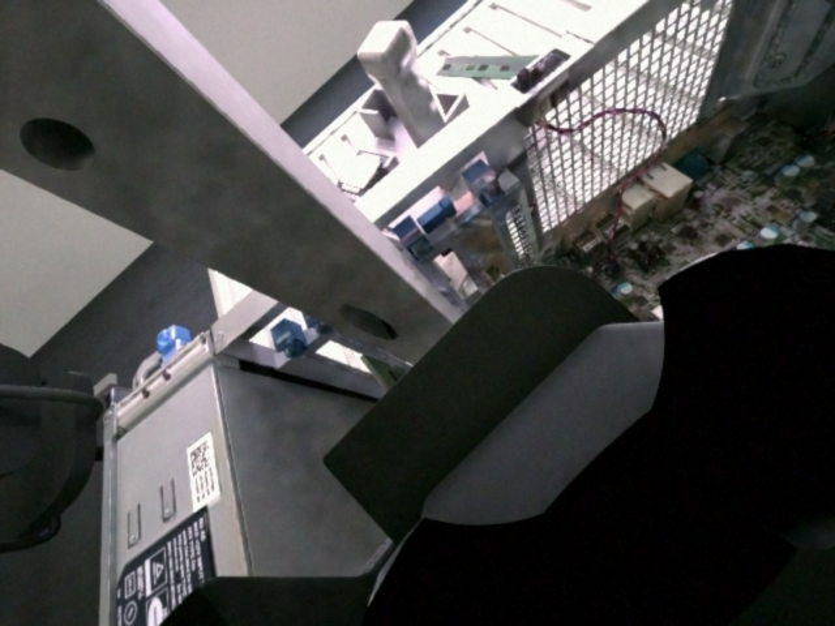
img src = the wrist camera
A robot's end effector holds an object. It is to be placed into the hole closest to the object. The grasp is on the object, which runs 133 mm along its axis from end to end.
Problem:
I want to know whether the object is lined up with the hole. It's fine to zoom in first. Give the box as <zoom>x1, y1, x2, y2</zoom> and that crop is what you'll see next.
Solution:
<zoom>320, 280, 460, 420</zoom>
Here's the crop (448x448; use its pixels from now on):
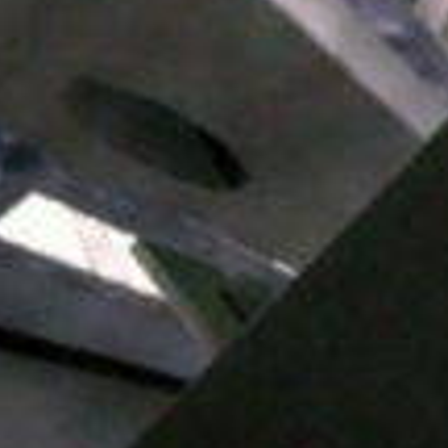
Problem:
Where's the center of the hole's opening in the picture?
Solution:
[165, 142]
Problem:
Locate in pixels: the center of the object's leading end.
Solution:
[203, 267]
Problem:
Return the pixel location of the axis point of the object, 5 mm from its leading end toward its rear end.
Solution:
[231, 300]
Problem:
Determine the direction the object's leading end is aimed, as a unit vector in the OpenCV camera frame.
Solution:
[-0.62, -0.63, 0.46]
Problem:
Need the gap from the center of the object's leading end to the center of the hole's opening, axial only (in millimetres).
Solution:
10 mm
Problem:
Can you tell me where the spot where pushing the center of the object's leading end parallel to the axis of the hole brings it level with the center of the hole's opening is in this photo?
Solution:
[168, 193]
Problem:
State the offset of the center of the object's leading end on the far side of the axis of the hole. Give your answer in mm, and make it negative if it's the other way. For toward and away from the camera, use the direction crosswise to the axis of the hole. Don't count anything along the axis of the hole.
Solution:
10
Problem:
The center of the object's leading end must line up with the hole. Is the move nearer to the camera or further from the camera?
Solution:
nearer
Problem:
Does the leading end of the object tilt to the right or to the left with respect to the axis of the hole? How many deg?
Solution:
left, 12 degrees
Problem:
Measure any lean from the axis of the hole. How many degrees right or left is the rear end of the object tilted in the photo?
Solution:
12° right.
